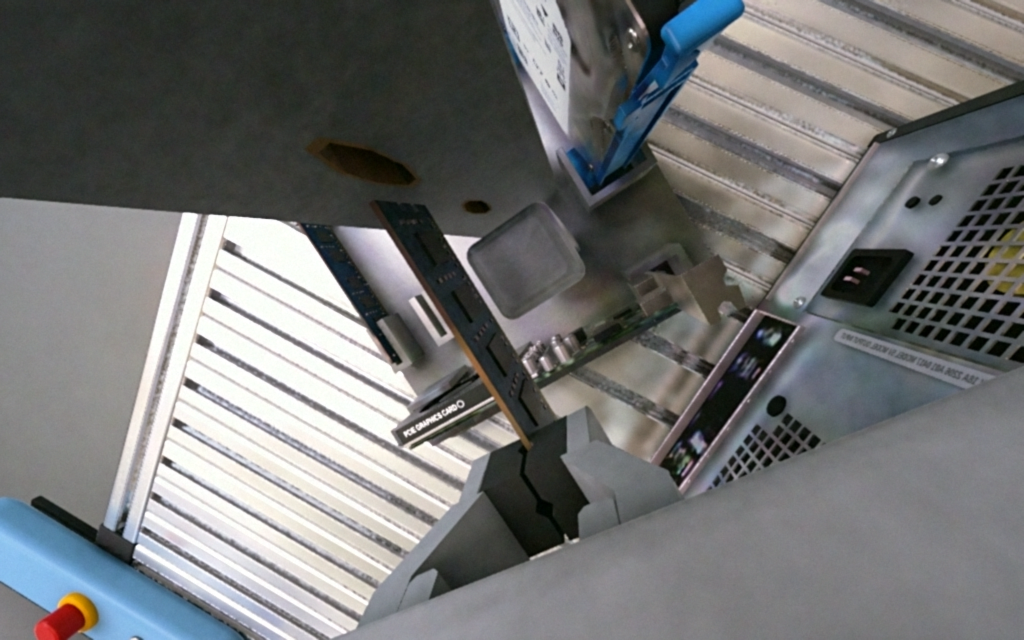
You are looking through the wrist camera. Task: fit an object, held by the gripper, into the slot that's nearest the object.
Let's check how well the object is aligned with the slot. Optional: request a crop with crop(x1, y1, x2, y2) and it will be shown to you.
crop(170, 90, 670, 590)
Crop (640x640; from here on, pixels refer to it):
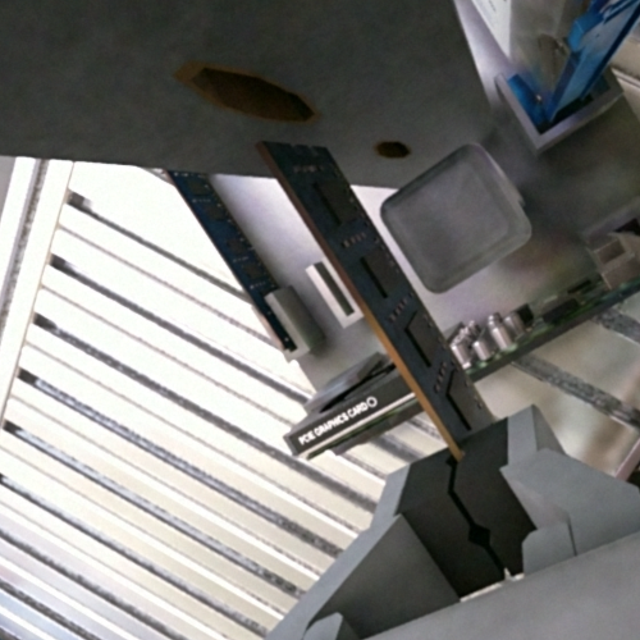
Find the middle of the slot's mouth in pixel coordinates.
(264, 101)
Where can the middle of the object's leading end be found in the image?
(296, 146)
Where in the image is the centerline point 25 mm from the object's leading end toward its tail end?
(370, 264)
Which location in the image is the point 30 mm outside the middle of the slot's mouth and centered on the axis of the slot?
(372, 268)
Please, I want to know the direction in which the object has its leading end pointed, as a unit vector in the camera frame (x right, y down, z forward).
[-0.52, -0.84, -0.15]
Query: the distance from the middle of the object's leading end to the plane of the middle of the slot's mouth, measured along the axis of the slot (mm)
3.6
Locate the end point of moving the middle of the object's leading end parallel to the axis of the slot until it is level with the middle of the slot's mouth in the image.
(285, 129)
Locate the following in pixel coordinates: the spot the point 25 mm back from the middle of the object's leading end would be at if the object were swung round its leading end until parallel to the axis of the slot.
(371, 263)
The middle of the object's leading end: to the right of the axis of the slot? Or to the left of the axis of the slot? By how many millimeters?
0.3 mm right
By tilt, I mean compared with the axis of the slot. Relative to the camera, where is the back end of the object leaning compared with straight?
Away from the camera
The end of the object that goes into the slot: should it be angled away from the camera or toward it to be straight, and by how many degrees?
Away from the camera, 5°
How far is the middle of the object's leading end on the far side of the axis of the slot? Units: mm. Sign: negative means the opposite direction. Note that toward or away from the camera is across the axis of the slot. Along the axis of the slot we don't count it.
14.2
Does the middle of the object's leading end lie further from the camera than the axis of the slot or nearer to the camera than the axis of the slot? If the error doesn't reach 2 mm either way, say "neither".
Further
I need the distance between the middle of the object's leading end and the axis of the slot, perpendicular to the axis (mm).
14.2
